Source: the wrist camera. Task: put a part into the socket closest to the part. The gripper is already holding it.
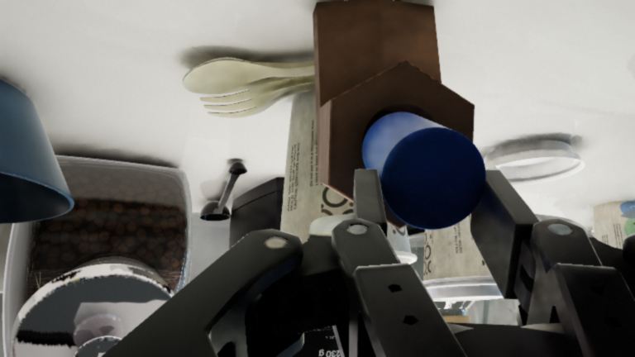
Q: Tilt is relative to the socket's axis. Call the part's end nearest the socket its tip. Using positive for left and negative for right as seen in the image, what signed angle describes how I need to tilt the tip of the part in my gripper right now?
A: 5°
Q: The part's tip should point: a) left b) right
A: a
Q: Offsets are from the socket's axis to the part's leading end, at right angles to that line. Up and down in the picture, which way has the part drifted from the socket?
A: Down
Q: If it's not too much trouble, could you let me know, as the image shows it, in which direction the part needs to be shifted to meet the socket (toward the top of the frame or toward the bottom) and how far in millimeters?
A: Toward the top of the frame, 2 mm
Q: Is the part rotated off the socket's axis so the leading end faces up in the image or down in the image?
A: up
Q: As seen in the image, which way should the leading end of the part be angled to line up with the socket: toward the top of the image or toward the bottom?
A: bottom
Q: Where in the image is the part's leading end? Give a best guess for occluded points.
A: (400, 150)
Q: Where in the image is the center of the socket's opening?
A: (402, 144)
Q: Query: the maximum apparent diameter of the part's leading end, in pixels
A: 78
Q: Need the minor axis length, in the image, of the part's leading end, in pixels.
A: 75
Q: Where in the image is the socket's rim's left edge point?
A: (362, 144)
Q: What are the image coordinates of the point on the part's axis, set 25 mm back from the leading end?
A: (411, 160)
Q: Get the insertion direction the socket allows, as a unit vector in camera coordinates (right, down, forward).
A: [-0.10, -0.04, 0.99]
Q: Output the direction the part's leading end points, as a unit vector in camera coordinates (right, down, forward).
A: [-0.01, -0.19, 0.98]
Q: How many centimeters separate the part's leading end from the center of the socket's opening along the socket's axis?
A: Can't tell exactly when looking along the axis: about 0 to 2.1 cm. A side view would settle it.
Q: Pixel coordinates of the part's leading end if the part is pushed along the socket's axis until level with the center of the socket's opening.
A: (396, 150)
